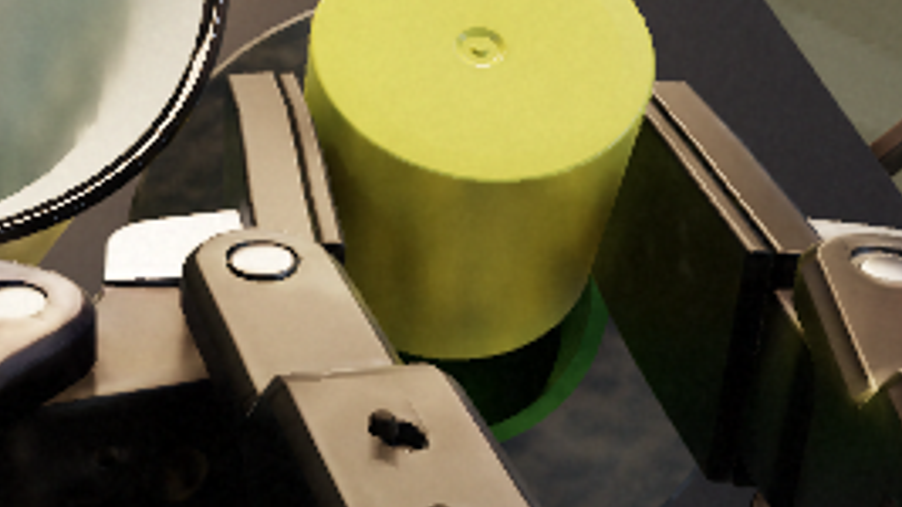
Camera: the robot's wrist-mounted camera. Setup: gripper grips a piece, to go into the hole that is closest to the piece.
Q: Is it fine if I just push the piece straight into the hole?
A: Not yet. Swing the piece's back end 2.3 degrees left and 19.6 degrees down in the image, pivoting on its leading end. Shift the piece 0.0023 m down in the image. Then push it straight in.
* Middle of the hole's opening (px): (430, 277)
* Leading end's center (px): (439, 231)
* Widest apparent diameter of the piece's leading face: 305 px
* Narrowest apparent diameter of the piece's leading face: 242 px
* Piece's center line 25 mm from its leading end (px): (474, 75)
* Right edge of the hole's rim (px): (591, 273)
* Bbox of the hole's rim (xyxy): [271, 127, 592, 434]
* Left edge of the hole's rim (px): (271, 281)
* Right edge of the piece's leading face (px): (591, 230)
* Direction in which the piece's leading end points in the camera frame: [0.06, 0.58, 0.81]
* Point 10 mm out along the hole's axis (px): (440, 255)
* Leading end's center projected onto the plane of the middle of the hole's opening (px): (428, 256)
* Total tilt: 19.8 degrees
